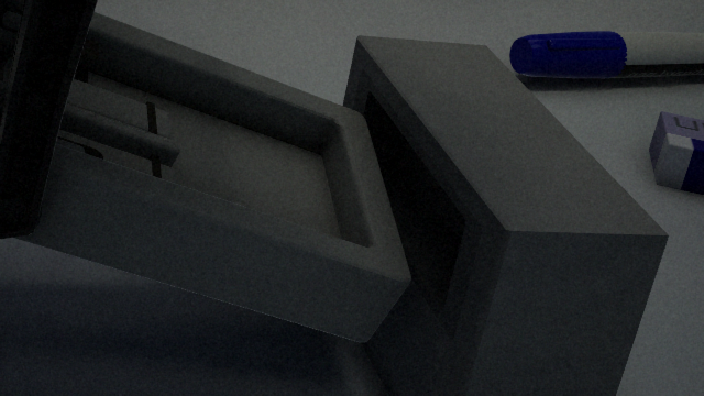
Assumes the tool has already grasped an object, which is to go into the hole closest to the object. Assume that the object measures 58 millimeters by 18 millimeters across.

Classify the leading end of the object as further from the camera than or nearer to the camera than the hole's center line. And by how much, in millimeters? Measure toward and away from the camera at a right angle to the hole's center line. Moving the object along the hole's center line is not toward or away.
5.4 mm further
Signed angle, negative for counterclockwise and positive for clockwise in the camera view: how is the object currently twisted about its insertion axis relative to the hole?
11°
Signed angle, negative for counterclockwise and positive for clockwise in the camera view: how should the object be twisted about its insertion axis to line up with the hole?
-11°
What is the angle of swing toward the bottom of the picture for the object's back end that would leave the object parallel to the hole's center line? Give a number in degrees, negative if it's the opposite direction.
+16
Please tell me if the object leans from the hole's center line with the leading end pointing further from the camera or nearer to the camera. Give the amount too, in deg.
5° further
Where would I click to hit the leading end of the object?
[368, 223]
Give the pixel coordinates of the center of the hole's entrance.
[403, 193]
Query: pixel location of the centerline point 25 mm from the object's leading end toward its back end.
[262, 187]
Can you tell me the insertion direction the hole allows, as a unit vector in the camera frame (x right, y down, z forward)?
[0.94, 0.03, 0.35]
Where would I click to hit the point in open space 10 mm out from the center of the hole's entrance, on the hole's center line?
[358, 191]
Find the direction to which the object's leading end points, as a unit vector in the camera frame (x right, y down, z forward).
[0.86, 0.30, 0.41]
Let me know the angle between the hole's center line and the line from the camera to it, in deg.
68
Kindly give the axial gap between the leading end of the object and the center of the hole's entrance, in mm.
5.5
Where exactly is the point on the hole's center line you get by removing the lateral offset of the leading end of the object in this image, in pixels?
[378, 192]
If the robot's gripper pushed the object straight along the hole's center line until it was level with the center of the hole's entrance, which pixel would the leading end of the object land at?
[392, 224]
